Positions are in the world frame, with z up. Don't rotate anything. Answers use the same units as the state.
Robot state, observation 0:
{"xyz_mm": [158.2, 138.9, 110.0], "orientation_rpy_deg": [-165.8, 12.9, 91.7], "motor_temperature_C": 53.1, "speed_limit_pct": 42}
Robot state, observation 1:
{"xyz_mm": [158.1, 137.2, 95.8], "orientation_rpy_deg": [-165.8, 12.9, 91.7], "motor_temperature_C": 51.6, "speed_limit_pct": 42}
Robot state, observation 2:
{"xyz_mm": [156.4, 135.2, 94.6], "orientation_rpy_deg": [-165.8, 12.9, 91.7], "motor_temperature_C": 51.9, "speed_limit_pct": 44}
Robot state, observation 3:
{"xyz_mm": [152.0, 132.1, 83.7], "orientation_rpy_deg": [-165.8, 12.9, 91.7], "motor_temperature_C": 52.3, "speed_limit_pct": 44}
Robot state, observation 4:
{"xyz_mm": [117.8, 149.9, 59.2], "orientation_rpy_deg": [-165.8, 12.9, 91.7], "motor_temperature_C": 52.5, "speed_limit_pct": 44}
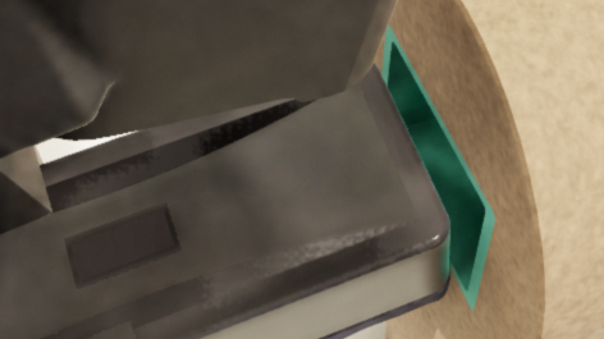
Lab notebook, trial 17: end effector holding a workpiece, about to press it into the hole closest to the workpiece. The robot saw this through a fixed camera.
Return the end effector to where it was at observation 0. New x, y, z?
[158.2, 138.9, 110.0]
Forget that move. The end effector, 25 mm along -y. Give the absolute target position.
[117.8, 124.9, 59.2]
